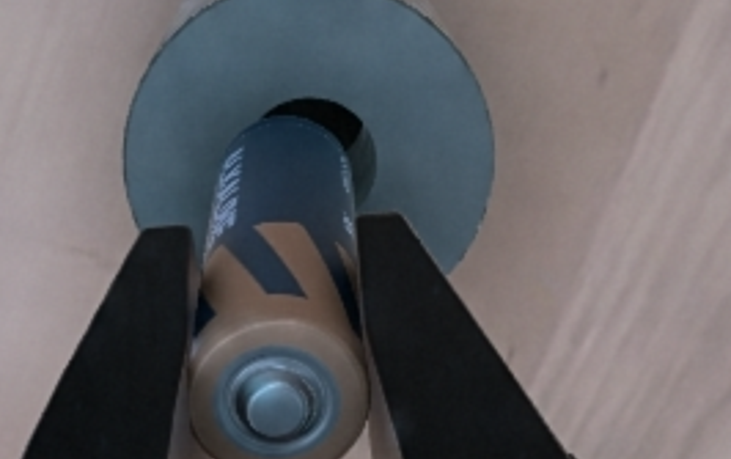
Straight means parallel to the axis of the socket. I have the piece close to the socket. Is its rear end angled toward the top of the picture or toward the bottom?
Bottom

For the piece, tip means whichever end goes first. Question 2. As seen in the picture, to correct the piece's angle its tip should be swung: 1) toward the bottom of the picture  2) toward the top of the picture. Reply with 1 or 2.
1

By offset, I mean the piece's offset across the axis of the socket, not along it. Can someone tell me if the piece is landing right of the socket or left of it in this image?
It's landing left of it.

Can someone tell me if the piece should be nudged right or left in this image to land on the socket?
It should be nudged right.
